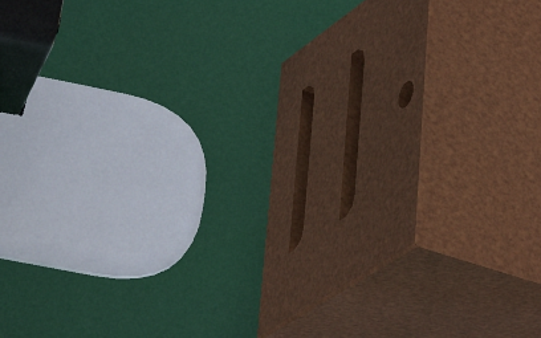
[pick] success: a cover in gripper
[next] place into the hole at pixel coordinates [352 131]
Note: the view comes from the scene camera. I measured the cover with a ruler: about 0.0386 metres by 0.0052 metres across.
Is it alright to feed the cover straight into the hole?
No. Swing the cover's back end 6° up in the image and 14° closer to the camera, pivoting on its leading end. Twist it 3° counterclockwise, as seen from its back end. Shift the cover 23 mm up in the image and 8 mm farther from the camera. Then push it straight in.

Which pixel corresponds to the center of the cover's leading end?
(203, 199)

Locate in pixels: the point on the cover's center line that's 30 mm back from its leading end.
(56, 171)

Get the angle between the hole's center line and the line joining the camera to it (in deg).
64°

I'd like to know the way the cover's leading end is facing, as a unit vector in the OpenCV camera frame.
[0.95, 0.20, 0.23]

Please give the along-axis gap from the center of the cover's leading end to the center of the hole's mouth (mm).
31 mm

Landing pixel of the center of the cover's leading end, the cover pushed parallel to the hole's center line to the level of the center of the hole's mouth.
(336, 239)
